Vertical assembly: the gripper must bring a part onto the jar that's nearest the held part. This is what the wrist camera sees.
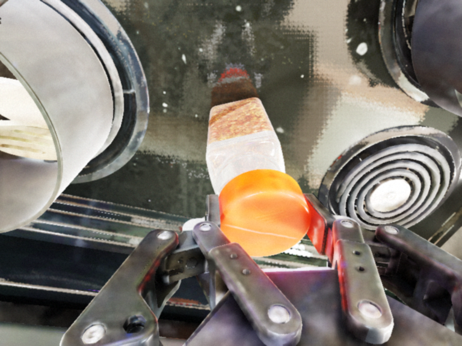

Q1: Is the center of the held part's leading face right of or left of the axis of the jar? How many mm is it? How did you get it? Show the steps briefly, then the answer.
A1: Leading end at (259, 203), jar at (252, 202)
Gap along the axis ≈ 6.1 mm
Pushed straight on, it lands at (258, 197)
Its miss has a component of 6.6 px right
Scale that way ≈ 1.48 px/mm
Offset = 6.6 / 1.48 = 4.5 mm
=> Right, 4.5 mm
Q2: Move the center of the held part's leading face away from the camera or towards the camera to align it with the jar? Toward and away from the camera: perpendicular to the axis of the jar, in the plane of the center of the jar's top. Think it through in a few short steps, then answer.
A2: Leading end at (259, 203), jar at (252, 202)
Gap along the axis ≈ 6.1 mm
Pushed straight on, it lands at (258, 197)
Its miss has a component of 4.0 px towards the camera
Scale that way ≈ 1.16 px/mm
Offset = 4.0 / 1.16 = 3.4 mm
=> Away
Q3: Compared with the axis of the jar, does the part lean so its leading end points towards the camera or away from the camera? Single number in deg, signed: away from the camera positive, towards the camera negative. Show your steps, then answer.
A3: If it were straight, the part would be seen about 39° from end-on
It's seen about 43° from end-on
Its rear end leans 43 - 39 = 4° away from the camera, so its leading end points towards the camera
=> -4
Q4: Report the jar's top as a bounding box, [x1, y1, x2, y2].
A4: [215, 171, 289, 229]
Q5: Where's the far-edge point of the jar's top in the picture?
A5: (257, 229)
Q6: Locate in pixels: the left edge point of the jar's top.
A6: (216, 209)
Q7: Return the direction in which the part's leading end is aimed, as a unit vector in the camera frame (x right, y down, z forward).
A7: [-0.07, -0.58, 0.81]
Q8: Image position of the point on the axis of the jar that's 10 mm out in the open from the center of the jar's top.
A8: (254, 212)
